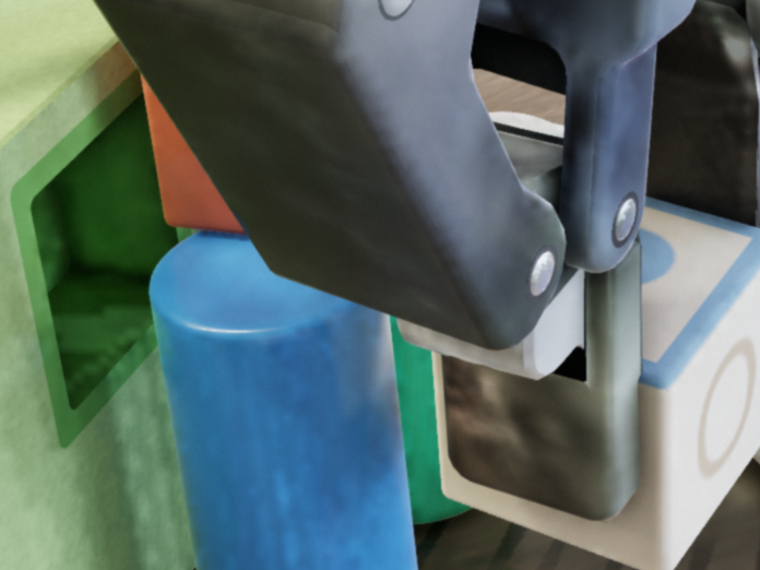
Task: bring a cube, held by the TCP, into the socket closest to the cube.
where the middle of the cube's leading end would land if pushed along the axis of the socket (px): (126, 272)
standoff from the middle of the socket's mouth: 52 mm
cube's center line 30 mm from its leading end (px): (722, 407)

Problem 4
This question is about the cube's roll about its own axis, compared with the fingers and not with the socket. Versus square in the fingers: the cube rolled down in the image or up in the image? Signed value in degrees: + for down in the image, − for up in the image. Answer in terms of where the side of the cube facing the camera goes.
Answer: +1

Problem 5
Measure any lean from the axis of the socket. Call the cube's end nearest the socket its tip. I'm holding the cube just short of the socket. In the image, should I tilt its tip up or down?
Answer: Down

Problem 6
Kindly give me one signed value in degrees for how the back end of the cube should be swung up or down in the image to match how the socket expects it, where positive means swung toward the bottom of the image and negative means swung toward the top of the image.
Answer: -9°
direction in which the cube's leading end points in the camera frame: [-0.82, -0.28, 0.50]

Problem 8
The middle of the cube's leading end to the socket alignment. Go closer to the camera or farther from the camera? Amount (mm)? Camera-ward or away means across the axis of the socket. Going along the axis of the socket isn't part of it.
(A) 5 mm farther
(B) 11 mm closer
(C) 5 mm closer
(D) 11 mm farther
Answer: C

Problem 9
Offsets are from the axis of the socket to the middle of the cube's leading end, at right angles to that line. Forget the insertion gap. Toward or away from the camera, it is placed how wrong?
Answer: Too far away from the camera
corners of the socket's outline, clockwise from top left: (29, 201), (152, 82), (185, 286), (71, 414)

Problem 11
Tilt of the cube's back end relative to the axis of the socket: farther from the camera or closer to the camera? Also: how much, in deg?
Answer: closer, 3°
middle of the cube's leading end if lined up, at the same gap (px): (484, 304)
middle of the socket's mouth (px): (112, 246)

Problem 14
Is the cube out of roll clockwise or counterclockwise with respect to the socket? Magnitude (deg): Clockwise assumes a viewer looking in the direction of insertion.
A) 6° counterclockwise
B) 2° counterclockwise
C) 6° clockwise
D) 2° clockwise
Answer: A

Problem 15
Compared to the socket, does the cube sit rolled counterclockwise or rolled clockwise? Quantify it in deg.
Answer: counterclockwise, 6°
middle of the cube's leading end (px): (494, 331)
